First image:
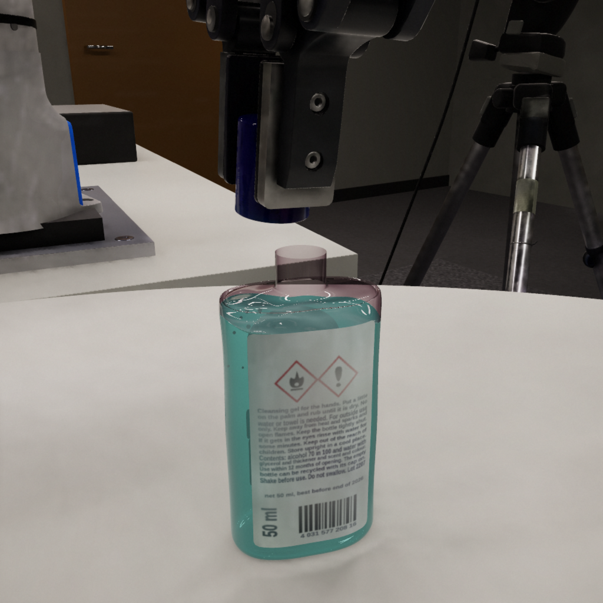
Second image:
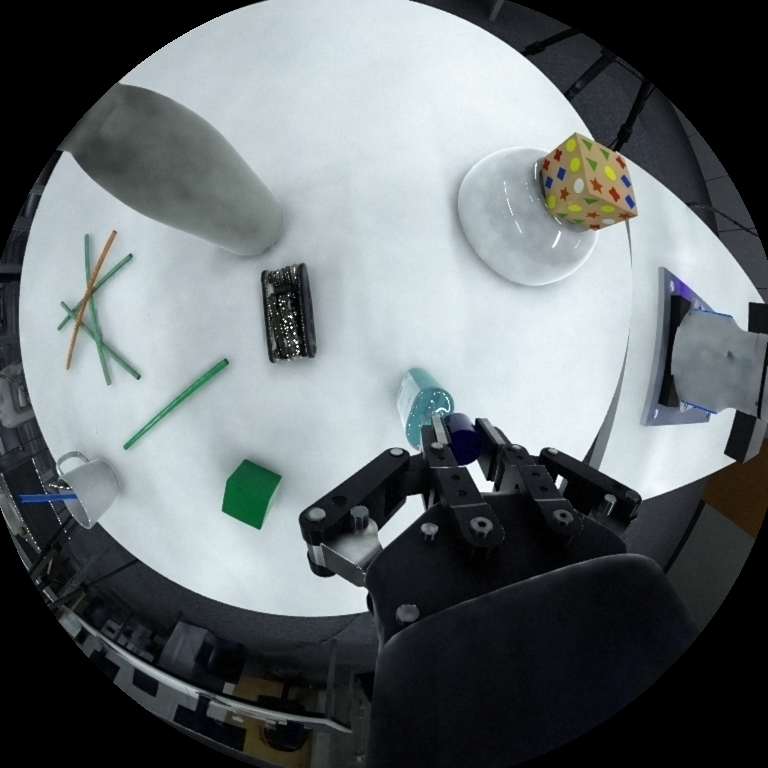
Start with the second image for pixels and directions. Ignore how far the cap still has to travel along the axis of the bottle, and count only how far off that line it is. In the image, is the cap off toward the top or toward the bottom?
Top

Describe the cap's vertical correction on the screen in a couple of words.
Move it down

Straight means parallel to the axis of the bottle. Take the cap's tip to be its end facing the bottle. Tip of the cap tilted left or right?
Right

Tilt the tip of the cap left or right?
Left

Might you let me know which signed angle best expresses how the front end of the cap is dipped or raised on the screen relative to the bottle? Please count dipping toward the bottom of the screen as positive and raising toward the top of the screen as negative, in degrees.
-2.9°

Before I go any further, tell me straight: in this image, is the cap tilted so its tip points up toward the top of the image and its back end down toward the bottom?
Yes

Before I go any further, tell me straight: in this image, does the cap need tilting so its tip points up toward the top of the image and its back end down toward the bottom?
No

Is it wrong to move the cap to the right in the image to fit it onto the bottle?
Yes

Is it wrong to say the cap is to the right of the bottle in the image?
No

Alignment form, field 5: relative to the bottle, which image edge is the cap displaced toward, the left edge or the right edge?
Right edge
